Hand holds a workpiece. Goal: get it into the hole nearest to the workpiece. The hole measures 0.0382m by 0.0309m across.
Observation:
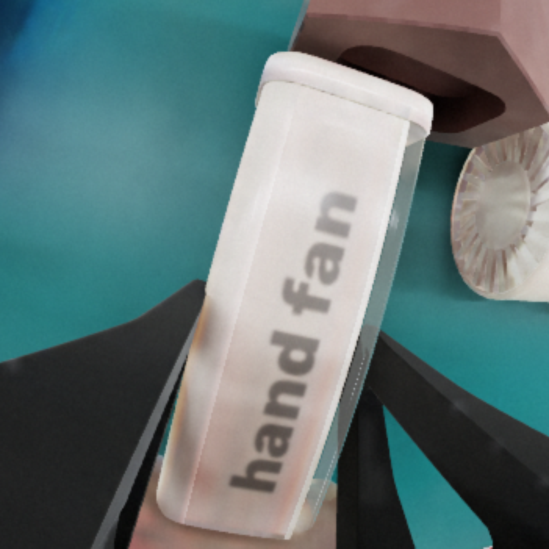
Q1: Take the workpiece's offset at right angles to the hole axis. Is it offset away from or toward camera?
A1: Away
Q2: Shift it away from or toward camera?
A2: Toward
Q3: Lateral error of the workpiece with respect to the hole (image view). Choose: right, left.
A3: Left
